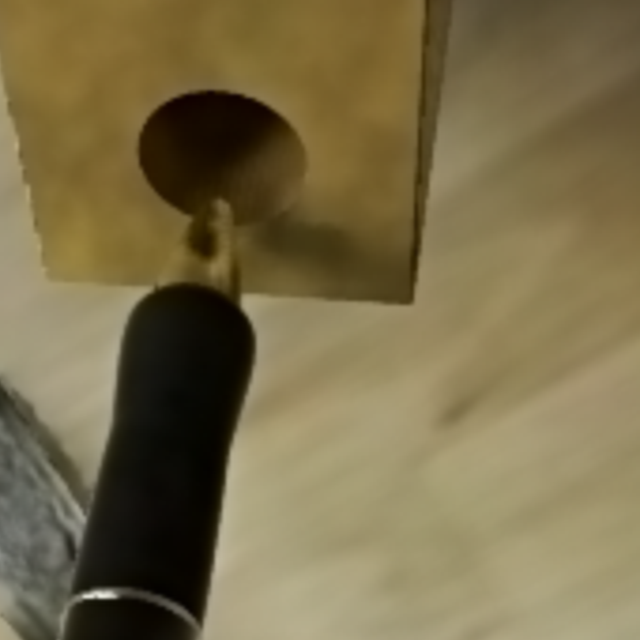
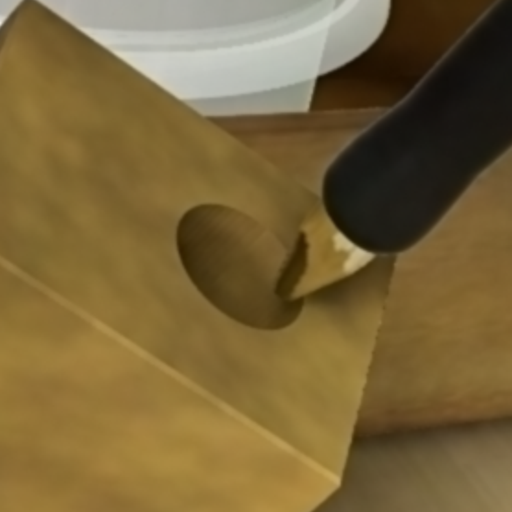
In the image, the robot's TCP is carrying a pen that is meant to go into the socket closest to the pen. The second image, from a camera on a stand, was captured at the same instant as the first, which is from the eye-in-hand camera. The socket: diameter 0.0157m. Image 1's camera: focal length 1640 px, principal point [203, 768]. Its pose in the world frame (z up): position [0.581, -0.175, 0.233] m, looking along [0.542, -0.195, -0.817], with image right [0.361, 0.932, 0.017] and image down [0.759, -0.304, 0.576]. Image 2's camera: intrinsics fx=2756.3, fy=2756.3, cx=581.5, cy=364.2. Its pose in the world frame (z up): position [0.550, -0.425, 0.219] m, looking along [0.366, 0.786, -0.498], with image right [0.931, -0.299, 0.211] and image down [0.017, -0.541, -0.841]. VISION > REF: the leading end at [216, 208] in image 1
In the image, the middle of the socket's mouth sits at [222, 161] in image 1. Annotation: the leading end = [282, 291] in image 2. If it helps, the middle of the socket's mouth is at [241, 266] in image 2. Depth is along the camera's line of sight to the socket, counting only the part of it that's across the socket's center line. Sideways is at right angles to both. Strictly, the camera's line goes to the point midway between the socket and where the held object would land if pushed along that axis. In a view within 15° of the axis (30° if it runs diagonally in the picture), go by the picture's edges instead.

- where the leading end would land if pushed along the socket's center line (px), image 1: [218, 200]
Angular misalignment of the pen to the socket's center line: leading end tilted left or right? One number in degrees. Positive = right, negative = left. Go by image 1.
0
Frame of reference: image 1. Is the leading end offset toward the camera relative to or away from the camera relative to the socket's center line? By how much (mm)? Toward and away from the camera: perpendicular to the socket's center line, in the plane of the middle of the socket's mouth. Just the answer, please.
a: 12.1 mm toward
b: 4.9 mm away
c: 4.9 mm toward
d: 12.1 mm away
b
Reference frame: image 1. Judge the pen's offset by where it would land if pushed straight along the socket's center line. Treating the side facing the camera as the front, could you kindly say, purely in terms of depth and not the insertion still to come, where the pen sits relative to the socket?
Behind it
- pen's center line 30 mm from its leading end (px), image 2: [460, 119]
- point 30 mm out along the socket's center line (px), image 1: [168, 421]
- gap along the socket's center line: 0.9 mm
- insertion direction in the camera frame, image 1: [0.16, -0.89, 0.44]
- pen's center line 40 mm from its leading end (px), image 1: [145, 562]
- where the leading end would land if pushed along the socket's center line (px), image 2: [277, 296]
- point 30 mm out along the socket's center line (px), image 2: [415, 93]
